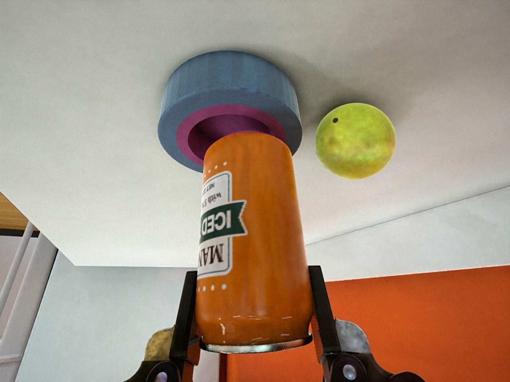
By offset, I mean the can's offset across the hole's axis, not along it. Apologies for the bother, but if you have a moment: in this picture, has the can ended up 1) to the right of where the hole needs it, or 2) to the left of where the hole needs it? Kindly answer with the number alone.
1

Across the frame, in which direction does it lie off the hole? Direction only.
right

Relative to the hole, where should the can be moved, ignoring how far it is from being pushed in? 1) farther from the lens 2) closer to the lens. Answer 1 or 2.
1

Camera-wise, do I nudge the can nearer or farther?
farther

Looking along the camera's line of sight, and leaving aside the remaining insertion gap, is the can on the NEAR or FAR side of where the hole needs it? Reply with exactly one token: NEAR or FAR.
NEAR
